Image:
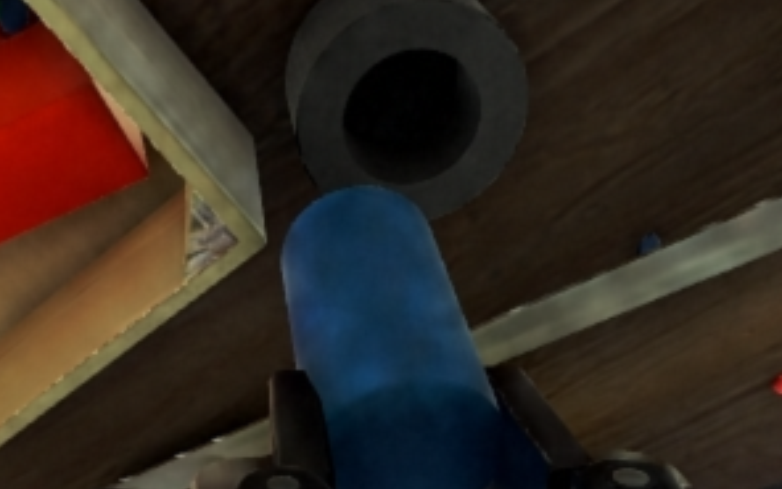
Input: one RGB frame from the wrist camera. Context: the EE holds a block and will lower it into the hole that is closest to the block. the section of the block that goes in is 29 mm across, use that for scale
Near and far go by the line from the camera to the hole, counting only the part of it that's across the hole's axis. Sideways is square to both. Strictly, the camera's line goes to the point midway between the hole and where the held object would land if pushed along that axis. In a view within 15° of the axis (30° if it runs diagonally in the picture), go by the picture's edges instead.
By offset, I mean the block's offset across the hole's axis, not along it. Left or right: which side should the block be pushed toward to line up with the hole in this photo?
right

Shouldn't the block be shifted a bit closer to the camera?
Yes

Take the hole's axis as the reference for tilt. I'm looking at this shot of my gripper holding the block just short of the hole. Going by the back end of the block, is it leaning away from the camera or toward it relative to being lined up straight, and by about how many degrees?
Away from the camera, 3.9°

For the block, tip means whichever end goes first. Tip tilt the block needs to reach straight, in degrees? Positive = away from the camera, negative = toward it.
+3.9°

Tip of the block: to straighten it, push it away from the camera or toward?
Away
